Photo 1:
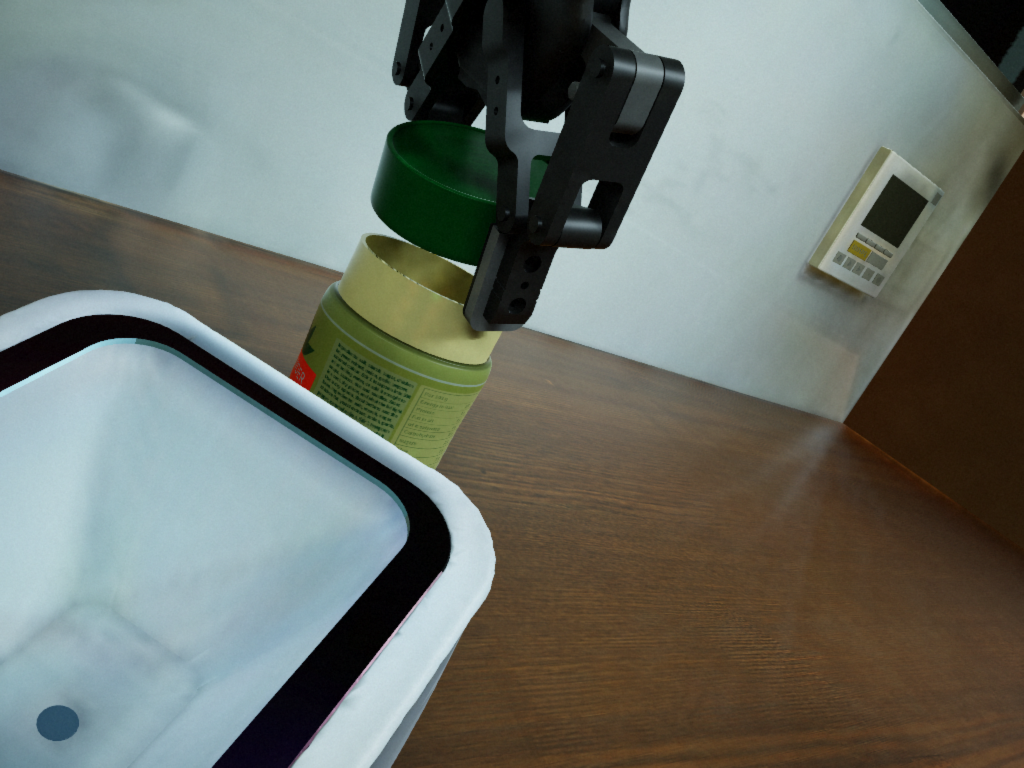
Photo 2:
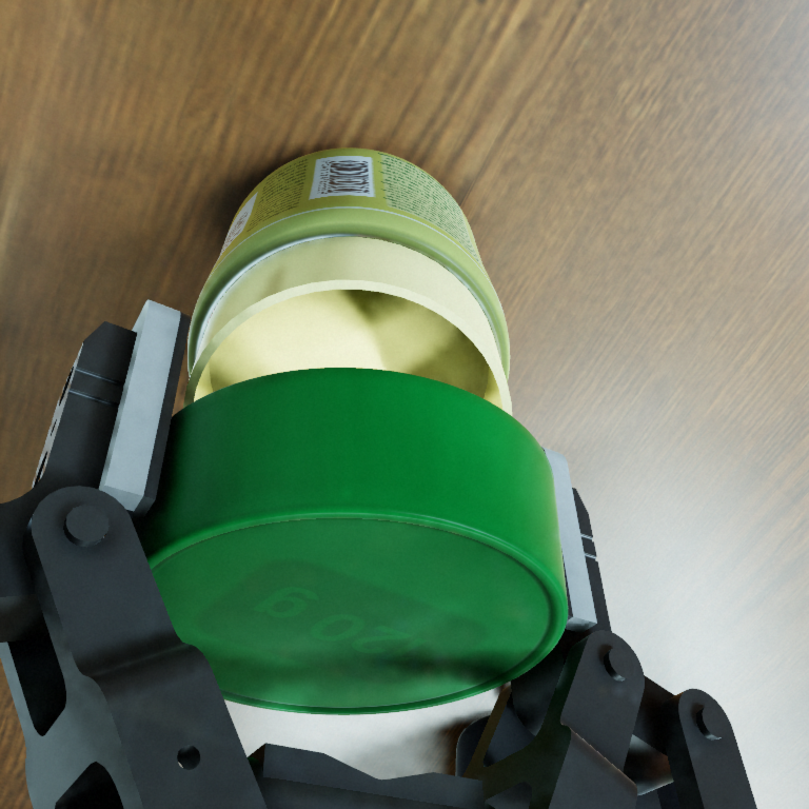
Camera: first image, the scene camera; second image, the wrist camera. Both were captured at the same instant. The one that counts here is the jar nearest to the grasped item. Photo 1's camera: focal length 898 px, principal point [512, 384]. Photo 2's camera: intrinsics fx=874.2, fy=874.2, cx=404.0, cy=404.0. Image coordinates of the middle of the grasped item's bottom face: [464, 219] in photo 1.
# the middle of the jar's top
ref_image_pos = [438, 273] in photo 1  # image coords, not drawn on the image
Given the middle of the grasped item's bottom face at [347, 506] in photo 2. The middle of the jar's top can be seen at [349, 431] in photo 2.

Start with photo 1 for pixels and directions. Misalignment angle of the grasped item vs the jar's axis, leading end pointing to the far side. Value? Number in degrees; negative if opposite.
16
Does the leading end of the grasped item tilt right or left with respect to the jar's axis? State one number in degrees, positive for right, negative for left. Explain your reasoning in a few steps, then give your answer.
Leading end at [464, 219]
20 mm back along its center line: [479, 168]
If it were straight, that would be at [489, 168]
The difference has a component of 9.2 px left
At about 2.88 px/mm, that's 9.2 / 2.88 = 3.2 mm
Its tail end leans asin(3.2 / 20) = 9° that way, so its leading end points right
Answer: 9
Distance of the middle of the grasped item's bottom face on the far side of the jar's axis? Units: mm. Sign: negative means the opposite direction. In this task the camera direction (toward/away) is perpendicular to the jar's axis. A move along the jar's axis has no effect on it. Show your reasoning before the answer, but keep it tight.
Photo 1: leading end at [464, 219], jar at [438, 273]
Photo 2: leading end at [347, 506], jar at [349, 431]
Let g be the gap along the axis, d the offset away from photo 1's camera, and s the offset to the right in photo 1
s ≈ -0.3 mm
In photo 1 it looks 21.5 mm out along the axis: 0.98 g + 0.21 d = 21.5
In photo 2 it looks 12.4 mm out along the axis: 0.55 g - 0.73 d - 0.41 s = 12.4
Solving: g = 22.0 mm, d = -0.2 mm
Answer: -0.2
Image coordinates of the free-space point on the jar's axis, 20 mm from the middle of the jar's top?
[462, 224]
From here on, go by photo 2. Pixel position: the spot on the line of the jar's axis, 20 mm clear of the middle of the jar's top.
[348, 496]
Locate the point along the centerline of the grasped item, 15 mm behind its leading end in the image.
[345, 587]
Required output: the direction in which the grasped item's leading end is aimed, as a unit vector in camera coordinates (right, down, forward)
[-0.02, -0.76, 0.64]
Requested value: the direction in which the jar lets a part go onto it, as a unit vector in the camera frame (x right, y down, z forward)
[-0.05, -0.52, 0.85]
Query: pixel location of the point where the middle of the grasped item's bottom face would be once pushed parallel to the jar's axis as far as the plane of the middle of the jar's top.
[348, 433]
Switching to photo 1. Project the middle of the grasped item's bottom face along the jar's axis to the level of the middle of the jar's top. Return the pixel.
[437, 273]
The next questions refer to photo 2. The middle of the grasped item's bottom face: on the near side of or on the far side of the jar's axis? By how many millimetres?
0.4 mm to the far side
